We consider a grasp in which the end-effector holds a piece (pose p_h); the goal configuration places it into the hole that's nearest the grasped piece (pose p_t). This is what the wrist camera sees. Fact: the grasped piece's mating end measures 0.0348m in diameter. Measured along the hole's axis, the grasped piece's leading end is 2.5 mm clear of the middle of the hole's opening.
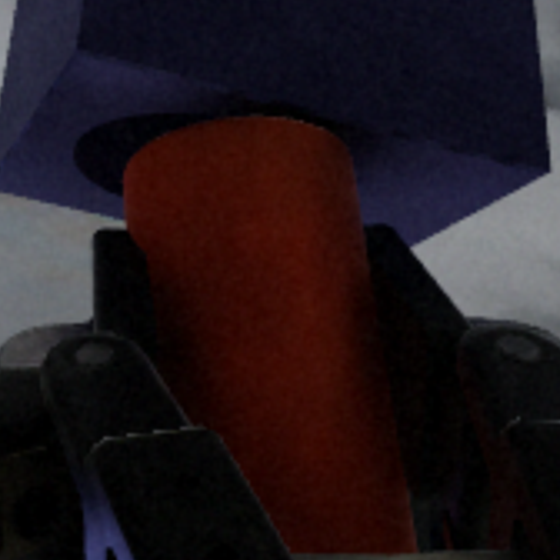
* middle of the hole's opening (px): (188, 167)
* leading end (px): (235, 165)
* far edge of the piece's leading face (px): (231, 210)
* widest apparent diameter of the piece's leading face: 227 px
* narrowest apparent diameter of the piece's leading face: 97 px
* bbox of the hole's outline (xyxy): [72, 113, 307, 212]
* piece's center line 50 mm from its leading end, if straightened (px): (217, 514)
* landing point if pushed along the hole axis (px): (236, 150)
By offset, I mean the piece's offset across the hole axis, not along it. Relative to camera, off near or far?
Near
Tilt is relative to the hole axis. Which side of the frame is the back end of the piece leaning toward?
Right
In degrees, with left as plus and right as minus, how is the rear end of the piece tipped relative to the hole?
-8°
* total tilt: 8 degrees
